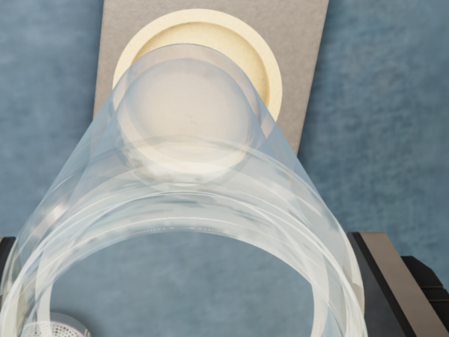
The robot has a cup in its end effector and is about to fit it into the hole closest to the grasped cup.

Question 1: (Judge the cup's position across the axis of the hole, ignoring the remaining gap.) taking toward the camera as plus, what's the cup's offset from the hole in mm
-6.9 mm
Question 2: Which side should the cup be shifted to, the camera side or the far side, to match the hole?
The camera side, 6.9 mm.
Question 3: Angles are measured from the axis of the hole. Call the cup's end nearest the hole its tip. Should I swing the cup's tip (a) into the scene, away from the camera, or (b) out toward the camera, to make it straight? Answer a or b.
b
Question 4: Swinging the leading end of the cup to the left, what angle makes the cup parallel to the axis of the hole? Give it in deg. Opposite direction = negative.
-0.9
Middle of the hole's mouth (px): [197, 94]
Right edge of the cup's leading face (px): [257, 116]
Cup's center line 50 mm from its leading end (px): [185, 146]
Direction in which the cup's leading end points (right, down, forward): [-0.01, -0.24, 0.97]
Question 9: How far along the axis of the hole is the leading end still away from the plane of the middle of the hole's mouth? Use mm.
Can't tell exactly when looking along the axis: about 0 to 22 mm. A side view would settle it.
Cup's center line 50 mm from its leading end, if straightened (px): [183, 155]
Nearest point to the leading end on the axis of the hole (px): [197, 101]
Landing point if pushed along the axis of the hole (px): [184, 108]
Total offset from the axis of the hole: 9.0 mm
